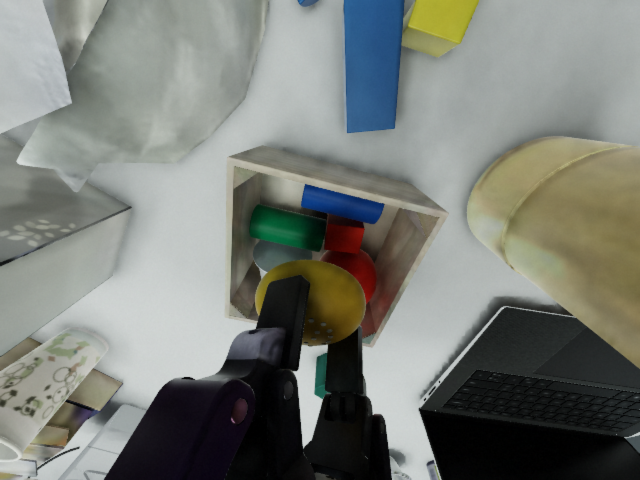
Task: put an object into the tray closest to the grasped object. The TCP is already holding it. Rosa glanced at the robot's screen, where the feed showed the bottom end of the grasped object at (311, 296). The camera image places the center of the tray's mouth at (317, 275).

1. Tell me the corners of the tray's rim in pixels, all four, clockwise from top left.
(233, 165), (442, 217), (369, 343), (229, 316)
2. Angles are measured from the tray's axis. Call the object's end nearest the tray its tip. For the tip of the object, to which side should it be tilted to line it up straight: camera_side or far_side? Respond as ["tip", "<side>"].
["tip", "far_side"]
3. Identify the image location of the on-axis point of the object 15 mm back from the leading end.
(308, 318)
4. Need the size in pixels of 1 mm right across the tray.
1.4
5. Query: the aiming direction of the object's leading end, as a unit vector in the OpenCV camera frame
[0.07, -0.61, 0.79]
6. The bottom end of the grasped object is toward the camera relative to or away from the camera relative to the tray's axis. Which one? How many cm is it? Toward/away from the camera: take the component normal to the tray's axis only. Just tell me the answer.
away, 0.1 cm
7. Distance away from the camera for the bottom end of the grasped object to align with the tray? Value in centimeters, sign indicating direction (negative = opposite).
-0.1
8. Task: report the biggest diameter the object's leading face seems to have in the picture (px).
105 px
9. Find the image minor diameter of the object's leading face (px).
66 px
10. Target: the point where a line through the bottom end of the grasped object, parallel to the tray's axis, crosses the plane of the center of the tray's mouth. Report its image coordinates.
(313, 276)
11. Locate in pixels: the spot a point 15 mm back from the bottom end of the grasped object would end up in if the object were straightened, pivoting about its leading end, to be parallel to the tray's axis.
(309, 315)
